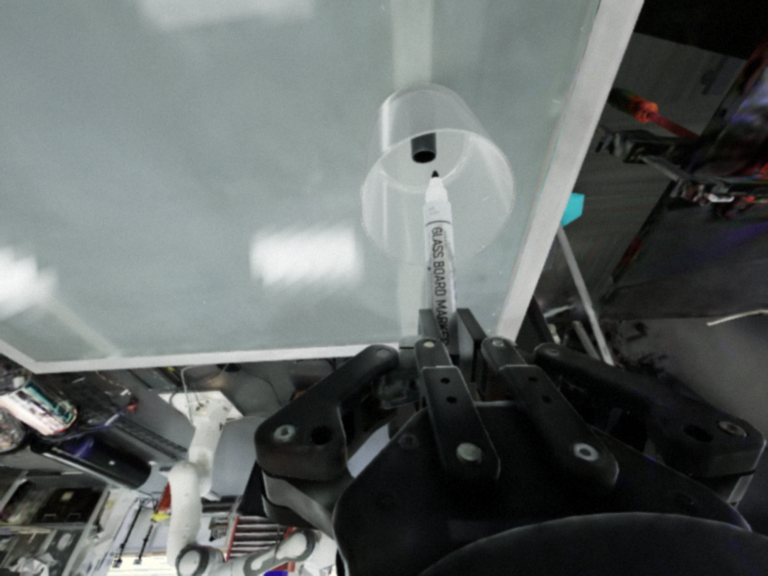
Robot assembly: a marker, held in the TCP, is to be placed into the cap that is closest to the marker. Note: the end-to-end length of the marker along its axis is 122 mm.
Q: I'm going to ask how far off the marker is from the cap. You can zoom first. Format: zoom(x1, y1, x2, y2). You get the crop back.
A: zoom(380, 110, 490, 220)
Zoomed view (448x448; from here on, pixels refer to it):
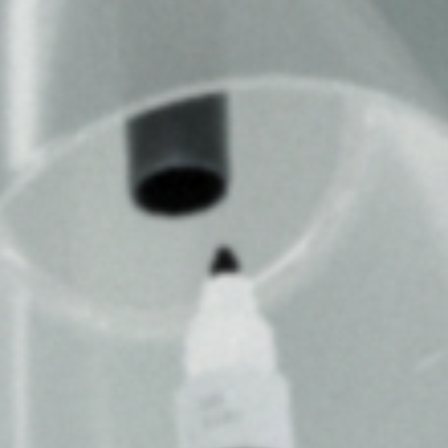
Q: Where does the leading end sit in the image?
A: [223, 248]
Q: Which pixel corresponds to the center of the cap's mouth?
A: [179, 190]
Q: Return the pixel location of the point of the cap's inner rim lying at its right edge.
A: [224, 185]
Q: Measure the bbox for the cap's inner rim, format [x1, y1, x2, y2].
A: [135, 165, 224, 214]
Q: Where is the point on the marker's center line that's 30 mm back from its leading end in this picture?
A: [234, 430]
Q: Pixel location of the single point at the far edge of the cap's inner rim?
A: [181, 214]
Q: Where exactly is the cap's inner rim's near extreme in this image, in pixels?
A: [177, 165]
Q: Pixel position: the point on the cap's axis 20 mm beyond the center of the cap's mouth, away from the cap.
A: [185, 314]
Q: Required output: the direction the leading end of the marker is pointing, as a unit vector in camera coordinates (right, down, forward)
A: [-0.01, -0.96, 0.27]
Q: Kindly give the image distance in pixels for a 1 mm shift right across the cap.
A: 6.7
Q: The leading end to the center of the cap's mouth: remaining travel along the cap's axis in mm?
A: 11.4 mm
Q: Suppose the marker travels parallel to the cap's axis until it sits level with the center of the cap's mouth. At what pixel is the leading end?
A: [219, 177]
